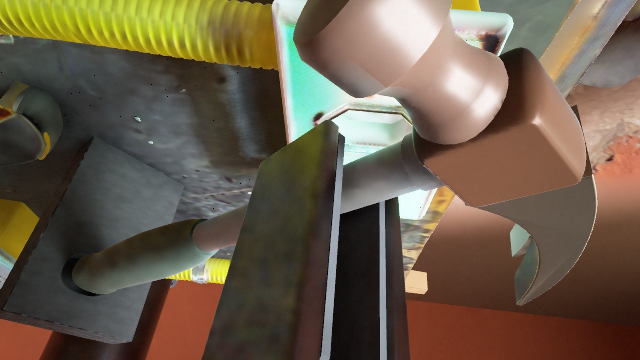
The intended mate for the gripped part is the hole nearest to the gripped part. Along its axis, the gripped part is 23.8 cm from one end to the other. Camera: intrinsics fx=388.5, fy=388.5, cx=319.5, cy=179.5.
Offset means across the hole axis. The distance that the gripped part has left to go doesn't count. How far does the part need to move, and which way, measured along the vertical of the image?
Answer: 1.5 mm toward the top
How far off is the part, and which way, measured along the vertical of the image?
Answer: 1.5 mm toward the bottom
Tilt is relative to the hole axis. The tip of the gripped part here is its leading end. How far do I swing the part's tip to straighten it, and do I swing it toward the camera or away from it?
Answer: 7°, toward the camera
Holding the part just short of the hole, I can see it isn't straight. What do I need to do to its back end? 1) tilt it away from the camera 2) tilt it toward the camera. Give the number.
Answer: 1
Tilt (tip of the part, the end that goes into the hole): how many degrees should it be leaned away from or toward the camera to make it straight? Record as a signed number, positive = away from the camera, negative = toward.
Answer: -7°
